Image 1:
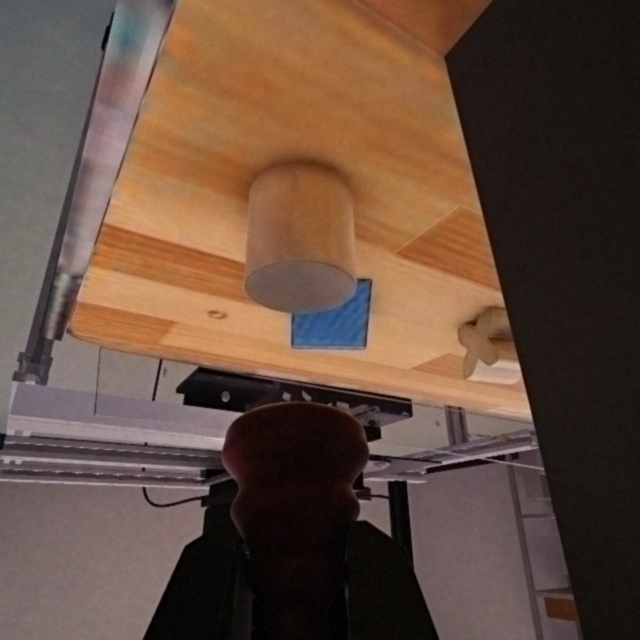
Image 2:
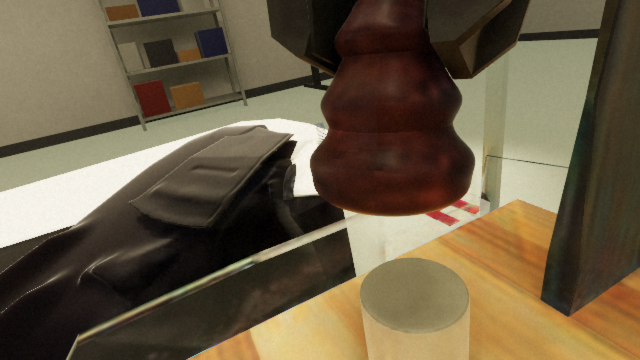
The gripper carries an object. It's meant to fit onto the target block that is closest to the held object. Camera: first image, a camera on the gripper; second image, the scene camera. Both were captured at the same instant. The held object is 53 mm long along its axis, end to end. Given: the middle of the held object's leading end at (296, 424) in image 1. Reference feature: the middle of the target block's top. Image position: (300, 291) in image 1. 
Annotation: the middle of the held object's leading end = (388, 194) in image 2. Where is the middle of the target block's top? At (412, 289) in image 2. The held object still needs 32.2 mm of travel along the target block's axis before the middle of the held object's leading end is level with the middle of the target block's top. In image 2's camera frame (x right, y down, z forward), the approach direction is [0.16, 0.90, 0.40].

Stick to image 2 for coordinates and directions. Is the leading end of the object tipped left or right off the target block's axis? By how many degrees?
Left, 4.4 degrees
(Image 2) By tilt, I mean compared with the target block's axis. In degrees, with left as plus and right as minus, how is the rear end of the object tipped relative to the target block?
-4.4°
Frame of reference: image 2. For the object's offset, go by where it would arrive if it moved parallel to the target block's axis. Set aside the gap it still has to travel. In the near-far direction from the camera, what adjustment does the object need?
Move it farther from the camera.
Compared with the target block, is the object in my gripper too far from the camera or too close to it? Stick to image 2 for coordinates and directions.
It's too close to the camera.
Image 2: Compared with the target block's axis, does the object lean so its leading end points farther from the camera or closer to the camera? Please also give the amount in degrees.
Closer, 9.0 degrees
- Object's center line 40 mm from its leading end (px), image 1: (295, 623)
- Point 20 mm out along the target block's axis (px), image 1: (300, 366)
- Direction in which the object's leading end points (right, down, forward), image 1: [-0.03, -0.82, 0.57]
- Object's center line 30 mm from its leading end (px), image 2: (388, 47)
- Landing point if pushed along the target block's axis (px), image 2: (398, 305)
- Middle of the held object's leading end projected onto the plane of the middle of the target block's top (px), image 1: (297, 303)
